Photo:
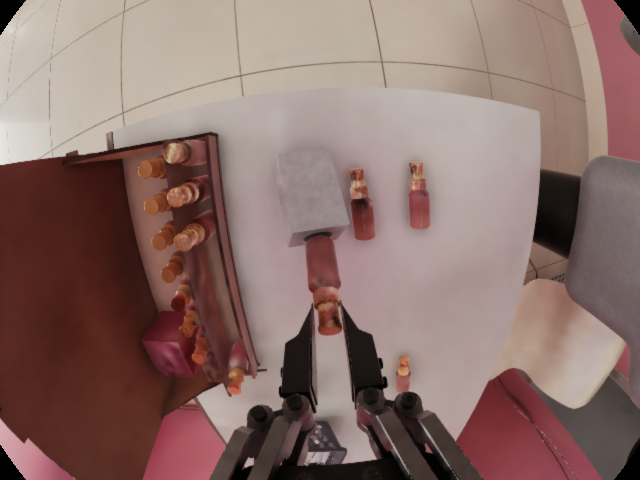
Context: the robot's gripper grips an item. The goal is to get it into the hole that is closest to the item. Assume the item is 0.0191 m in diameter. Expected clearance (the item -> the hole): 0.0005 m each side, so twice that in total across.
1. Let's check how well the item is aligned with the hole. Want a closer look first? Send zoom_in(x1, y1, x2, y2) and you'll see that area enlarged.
zoom_in(230, 200, 380, 350)
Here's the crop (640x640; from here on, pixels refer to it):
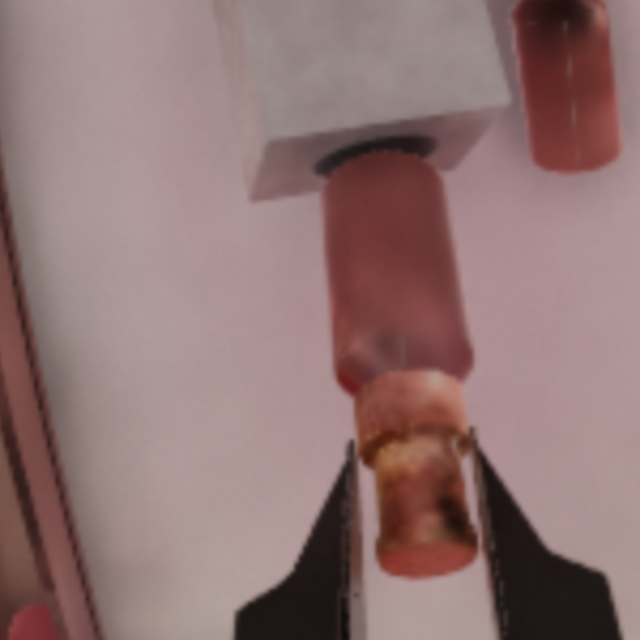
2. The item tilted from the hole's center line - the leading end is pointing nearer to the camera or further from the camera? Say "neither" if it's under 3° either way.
Further
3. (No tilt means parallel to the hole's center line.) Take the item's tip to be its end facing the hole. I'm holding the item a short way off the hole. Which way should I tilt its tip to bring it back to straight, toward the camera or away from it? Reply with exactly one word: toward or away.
toward
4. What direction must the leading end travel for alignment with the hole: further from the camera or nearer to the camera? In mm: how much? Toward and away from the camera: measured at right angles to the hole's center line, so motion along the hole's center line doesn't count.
Unclear from this view: probably between 3.0 mm nearer and 8.0 mm further. A closer look or another angle would help.
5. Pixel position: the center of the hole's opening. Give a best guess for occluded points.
(375, 157)
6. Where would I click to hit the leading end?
(382, 187)
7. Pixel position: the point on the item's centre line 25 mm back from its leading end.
(399, 326)
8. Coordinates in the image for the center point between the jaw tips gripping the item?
(412, 442)
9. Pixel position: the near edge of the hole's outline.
(371, 139)
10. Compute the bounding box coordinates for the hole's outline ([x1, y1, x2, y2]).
[312, 134, 438, 177]
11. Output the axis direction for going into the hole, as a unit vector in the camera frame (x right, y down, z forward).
[-0.21, -0.95, 0.25]
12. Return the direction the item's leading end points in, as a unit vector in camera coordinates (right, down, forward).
[-0.10, -0.75, 0.65]
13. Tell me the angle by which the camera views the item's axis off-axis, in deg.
50
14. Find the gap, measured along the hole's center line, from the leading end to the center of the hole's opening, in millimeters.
5.9
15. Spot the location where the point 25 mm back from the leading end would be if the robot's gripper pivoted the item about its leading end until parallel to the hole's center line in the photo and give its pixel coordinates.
(418, 349)
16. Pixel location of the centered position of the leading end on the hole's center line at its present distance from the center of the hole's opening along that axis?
(383, 193)
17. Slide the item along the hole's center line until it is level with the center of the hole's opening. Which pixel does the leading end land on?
(373, 150)
